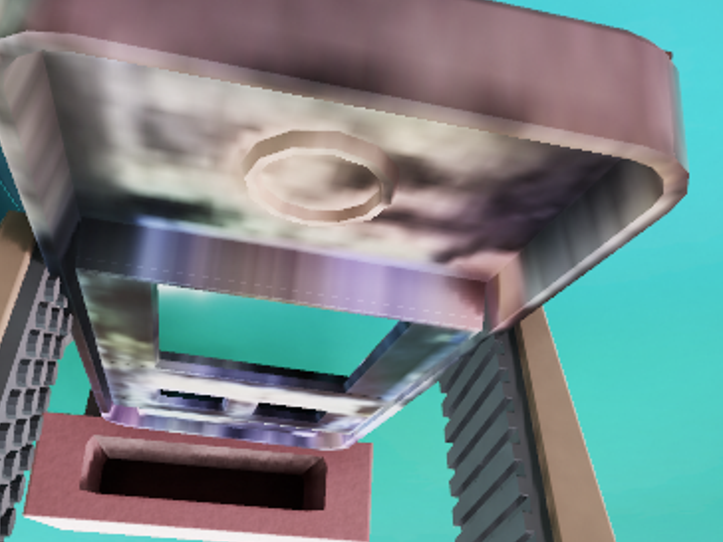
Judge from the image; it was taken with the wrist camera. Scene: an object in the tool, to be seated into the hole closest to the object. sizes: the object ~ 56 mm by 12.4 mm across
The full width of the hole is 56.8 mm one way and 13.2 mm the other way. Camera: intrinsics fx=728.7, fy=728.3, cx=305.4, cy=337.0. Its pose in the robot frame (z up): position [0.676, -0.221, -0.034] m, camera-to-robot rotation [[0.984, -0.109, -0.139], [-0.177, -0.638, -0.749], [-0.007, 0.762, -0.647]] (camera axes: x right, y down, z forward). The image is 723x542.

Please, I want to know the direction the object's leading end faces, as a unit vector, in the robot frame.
[-0.34, -0.87, -0.36]

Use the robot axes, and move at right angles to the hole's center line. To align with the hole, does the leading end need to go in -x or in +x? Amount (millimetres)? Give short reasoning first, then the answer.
Move right ≈ -4.5 mm, along [0.95, -0.31, -0.07]
Move down in the image ≈ 13.9 mm, along [-0.06, -0.38, 0.92]
x: -4.5 × 0.95 + 13.9 × -0.06 = -5.1 mm
Answer: 5.1 mm -x

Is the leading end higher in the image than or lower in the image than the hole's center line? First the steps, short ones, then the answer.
Leading end at (229, 414), hole at (207, 473)
Gap along the axis ≈ 2.4 mm
Pushed straight in, it lands at (228, 416)
Its miss has a component of 58.3 px up in the image
Scale that way ≈ 4.19 px/mm
Offset = 58.3 / 4.19 = 13.9 mm
Answer: Higher

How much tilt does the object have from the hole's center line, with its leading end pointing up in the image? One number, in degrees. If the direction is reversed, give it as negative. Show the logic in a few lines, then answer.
Leading end at (229, 414)
50 mm back along its center line: (252, 352)
If it were straight, that would be at (244, 355)
The difference has a component of 3.7 px up in the image
At about 5.51 px/mm, that's 3.7 / 5.51 = 0.7 mm
Its rear end leans asin(0.7 / 50) = 1° that way, so its leading end points down in the image
Answer: -1

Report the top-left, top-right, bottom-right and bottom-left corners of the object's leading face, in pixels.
(127, 376), (332, 403), (328, 451), (119, 425)

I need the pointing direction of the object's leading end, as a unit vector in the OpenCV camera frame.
[-0.18, 0.31, 0.93]
